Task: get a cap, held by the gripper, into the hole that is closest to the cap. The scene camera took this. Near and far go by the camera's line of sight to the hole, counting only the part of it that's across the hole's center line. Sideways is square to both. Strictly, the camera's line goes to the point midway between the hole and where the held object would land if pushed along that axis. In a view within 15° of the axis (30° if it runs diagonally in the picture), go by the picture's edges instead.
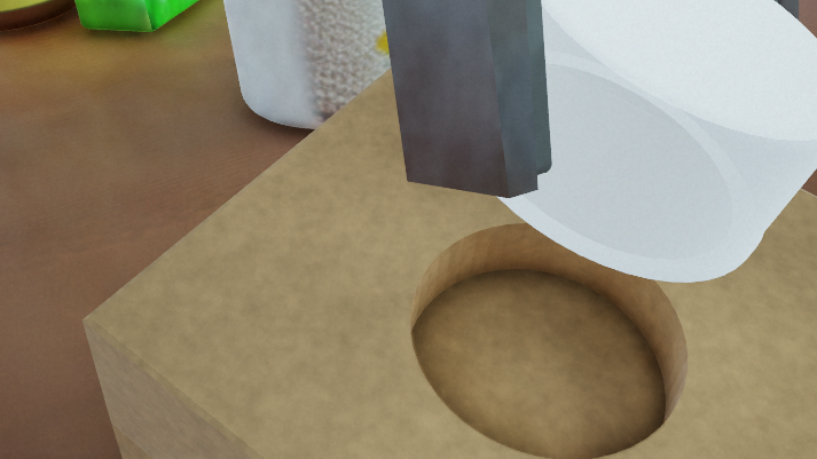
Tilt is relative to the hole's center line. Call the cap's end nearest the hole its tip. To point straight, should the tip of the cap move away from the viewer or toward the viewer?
away
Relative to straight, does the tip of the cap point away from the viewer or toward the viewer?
toward
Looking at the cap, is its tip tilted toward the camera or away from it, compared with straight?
toward
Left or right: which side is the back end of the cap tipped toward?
Right
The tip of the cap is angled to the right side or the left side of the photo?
It is angled to the left side.
